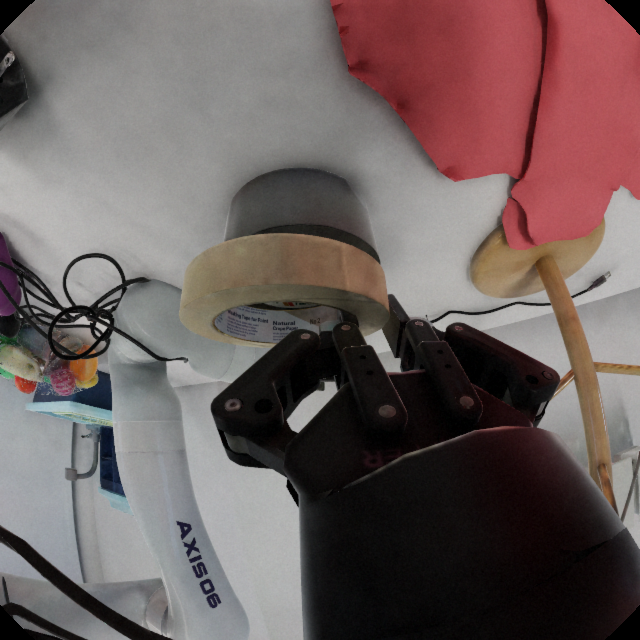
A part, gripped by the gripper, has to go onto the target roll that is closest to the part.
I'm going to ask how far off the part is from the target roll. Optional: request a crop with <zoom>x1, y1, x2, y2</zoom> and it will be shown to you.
<zoom>80, 50, 470, 440</zoom>
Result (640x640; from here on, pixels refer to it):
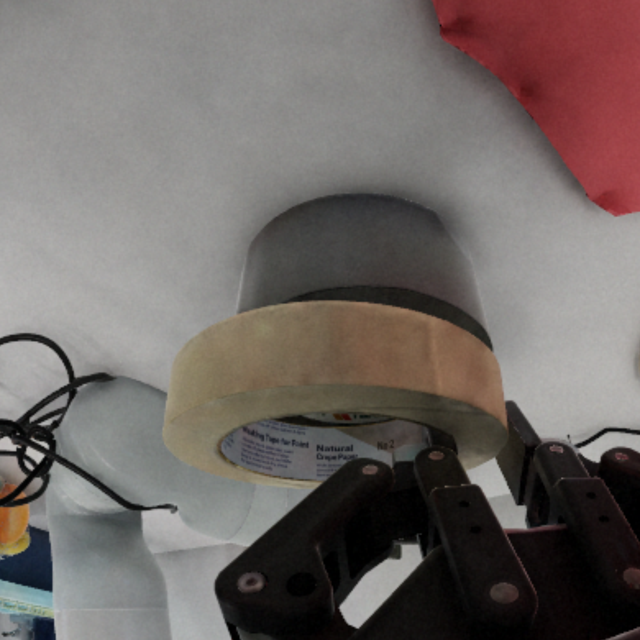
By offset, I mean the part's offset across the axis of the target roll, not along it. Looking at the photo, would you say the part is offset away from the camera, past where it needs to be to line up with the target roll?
No
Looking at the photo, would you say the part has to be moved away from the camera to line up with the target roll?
Yes
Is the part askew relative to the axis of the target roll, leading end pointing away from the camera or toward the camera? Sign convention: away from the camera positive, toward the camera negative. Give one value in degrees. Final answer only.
-8.5
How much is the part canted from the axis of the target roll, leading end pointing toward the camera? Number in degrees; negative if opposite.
8.5
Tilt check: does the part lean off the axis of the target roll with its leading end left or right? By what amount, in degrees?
1.1° right
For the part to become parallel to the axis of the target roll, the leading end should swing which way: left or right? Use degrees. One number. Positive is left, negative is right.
1.1
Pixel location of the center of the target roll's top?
(361, 379)
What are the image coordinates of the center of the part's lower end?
(335, 389)
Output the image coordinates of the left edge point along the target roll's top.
(229, 383)
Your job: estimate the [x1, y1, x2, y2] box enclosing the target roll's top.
[227, 287, 493, 438]
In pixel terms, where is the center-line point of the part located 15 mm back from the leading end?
(335, 429)
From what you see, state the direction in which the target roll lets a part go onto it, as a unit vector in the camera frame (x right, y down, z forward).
[-0.07, -0.90, 0.43]
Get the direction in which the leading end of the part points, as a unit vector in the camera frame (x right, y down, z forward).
[-0.04, -0.96, 0.29]
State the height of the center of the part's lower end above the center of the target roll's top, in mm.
10.0
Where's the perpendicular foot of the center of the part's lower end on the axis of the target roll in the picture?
(362, 401)
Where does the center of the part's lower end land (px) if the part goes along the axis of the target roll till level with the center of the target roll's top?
(335, 366)
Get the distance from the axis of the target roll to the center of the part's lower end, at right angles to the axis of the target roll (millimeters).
13.0
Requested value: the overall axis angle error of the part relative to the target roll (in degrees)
8.5
